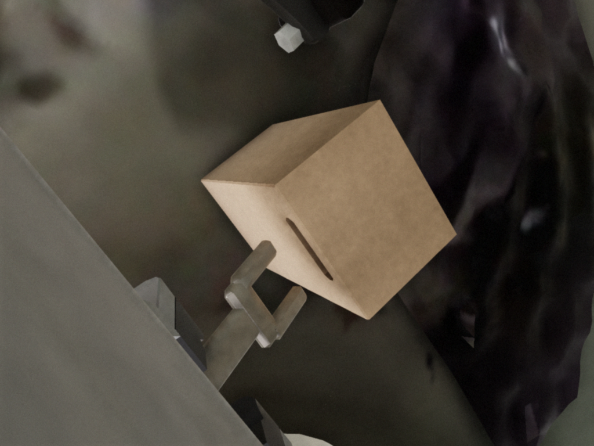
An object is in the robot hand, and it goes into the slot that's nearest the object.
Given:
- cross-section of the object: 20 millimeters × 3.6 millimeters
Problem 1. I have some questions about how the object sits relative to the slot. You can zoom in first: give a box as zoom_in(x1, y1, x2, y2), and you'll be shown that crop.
zoom_in(130, 130, 400, 400)
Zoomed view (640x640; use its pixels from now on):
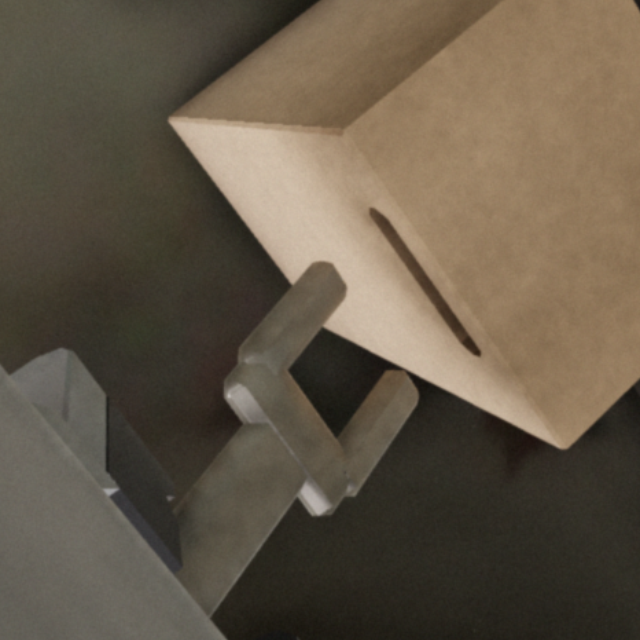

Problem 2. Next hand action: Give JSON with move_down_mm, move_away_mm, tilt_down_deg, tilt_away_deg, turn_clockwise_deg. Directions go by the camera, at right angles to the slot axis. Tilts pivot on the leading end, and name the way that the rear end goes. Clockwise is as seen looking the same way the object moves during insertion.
{"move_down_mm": 0.3, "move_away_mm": -0.3, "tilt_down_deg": -9, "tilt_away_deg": 26, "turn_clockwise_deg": -2}

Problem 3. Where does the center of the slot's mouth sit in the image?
[425, 283]

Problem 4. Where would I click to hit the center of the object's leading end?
[371, 327]

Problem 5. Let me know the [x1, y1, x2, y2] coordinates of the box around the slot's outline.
[363, 205, 487, 360]

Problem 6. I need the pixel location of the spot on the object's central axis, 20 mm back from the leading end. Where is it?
[269, 461]

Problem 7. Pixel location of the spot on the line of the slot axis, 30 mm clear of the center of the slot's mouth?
[212, 472]

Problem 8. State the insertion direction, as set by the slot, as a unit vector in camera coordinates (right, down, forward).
[0.73, -0.63, 0.26]

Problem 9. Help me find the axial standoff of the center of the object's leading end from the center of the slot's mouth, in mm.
7.7 mm

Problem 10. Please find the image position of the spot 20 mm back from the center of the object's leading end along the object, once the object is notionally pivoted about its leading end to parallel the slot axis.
[227, 454]

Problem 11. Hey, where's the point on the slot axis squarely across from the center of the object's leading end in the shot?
[373, 329]

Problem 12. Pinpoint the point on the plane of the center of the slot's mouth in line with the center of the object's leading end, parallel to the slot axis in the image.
[423, 282]
